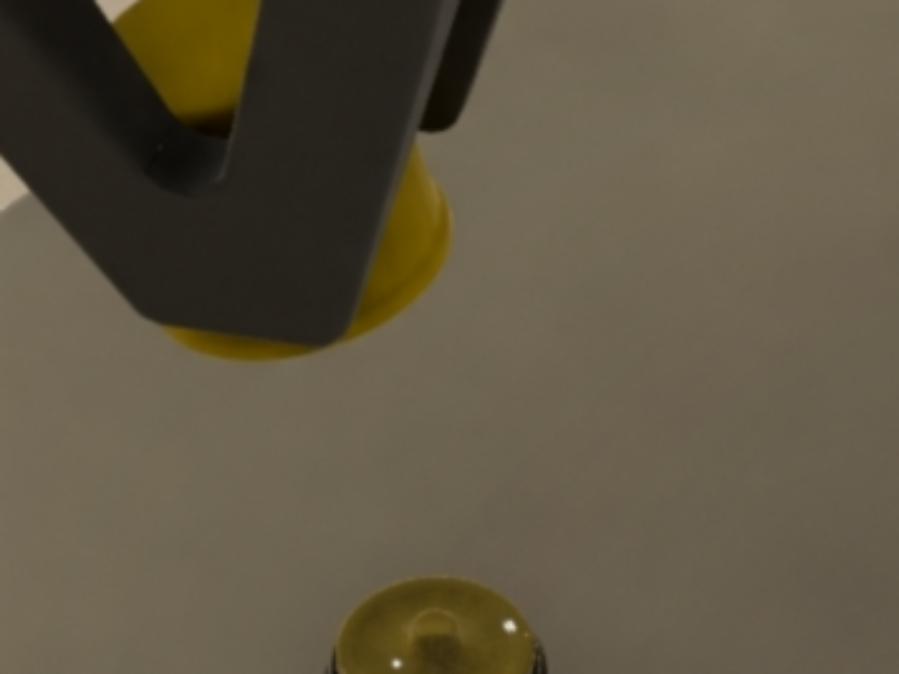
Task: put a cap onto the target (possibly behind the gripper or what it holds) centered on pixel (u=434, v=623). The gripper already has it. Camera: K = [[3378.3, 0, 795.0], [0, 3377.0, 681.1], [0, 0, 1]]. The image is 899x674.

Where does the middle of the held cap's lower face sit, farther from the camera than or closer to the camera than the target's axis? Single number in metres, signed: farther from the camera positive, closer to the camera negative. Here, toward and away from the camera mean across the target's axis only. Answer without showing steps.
0.0014
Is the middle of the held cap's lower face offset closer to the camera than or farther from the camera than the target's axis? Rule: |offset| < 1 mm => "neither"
farther
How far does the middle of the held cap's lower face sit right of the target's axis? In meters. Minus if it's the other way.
-0.0082
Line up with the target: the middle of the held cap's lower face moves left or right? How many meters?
right, 0.0082 m
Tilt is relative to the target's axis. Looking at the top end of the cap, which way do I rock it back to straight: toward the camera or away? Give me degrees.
Toward the camera, 6°
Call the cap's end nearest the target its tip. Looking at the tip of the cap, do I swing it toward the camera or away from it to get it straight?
Away
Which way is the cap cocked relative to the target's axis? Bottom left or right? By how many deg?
right, 13 degrees
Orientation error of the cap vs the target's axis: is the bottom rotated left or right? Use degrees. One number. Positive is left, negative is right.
-13
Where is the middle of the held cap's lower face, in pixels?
[301, 260]
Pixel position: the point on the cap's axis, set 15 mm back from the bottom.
[239, 84]
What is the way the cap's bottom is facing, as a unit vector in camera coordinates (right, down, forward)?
[0.18, 0.70, 0.69]
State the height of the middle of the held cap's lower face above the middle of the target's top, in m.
0.0370 m
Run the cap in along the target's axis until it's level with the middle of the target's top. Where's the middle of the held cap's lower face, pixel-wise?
[327, 615]
